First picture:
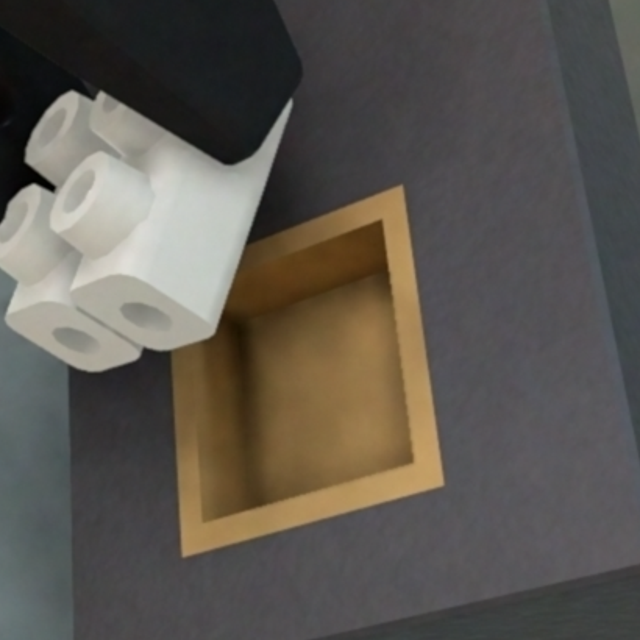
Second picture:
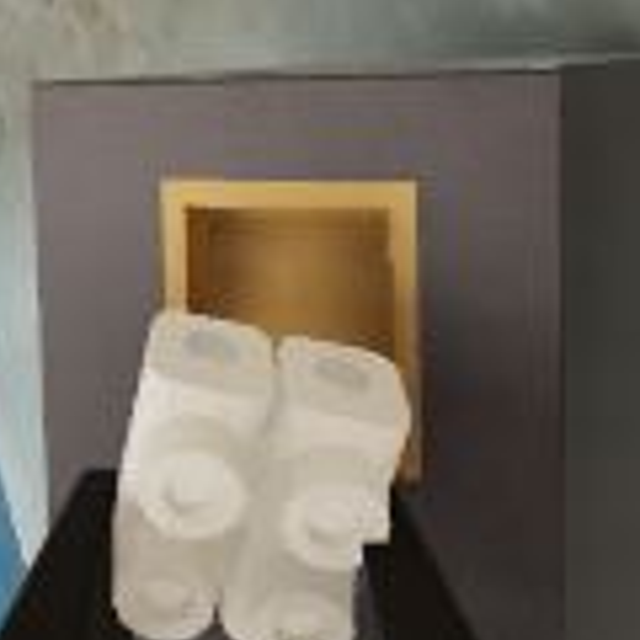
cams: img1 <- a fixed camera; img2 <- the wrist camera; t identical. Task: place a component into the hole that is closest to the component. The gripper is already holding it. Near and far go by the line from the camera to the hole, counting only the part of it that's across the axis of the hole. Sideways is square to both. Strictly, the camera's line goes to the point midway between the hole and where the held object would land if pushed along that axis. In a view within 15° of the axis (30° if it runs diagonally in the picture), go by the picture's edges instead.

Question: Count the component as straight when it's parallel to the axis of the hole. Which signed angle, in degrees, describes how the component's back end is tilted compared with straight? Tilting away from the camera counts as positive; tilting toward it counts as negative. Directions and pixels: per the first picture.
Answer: +21°
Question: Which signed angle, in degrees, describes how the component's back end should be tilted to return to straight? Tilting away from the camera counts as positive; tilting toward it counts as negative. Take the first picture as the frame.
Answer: -21°
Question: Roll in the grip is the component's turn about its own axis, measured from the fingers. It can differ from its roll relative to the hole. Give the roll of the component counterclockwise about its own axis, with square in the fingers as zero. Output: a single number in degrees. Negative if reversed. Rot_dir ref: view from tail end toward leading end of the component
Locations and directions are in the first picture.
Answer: -15
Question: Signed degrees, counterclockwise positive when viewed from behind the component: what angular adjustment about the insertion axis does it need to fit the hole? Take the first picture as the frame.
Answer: +16
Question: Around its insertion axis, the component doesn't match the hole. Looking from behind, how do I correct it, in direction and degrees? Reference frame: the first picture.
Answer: Counter-clockwise by 16°
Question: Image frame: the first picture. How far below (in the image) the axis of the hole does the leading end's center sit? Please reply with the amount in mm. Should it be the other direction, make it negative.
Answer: -4.8
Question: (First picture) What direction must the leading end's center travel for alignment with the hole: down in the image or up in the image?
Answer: Down
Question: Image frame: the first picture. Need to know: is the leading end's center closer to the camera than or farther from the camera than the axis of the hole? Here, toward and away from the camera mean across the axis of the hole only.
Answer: Farther
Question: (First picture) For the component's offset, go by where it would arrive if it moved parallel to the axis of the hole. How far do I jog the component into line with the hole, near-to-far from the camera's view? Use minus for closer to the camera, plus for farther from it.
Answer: -4.3 mm
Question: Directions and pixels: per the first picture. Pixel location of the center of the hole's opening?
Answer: [292, 371]
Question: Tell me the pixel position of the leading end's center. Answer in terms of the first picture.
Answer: [192, 241]
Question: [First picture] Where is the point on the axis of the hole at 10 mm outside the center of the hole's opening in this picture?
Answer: [231, 332]
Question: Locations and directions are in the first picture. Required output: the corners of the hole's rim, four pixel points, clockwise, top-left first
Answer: [188, 292], [382, 218], [414, 462], [202, 523]
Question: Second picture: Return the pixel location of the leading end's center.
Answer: [244, 442]
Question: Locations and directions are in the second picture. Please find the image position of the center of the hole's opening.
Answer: [286, 323]
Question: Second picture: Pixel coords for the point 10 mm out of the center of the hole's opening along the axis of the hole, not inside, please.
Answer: [264, 352]
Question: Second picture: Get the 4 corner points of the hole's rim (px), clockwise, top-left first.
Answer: [183, 205], [391, 210], [395, 450], [190, 426]
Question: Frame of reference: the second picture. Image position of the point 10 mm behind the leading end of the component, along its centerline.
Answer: [246, 523]
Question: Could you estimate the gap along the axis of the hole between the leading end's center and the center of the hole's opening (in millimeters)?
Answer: 16.2
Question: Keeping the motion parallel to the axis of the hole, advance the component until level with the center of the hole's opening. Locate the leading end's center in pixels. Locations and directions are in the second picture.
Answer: [283, 382]
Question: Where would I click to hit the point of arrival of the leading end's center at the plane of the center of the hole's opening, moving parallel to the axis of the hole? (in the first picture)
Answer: [291, 308]
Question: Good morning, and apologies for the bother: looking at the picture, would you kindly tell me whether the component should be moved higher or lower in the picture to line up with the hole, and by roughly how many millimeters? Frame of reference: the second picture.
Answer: Higher, by 6.5 mm
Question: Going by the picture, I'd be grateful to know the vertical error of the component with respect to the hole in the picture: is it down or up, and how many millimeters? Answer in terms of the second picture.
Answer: Down, 6.5 mm
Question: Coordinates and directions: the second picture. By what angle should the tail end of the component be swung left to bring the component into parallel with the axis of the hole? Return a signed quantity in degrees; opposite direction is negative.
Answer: 15
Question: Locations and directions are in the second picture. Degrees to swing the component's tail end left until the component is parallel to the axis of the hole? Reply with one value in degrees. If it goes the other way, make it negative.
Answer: 15
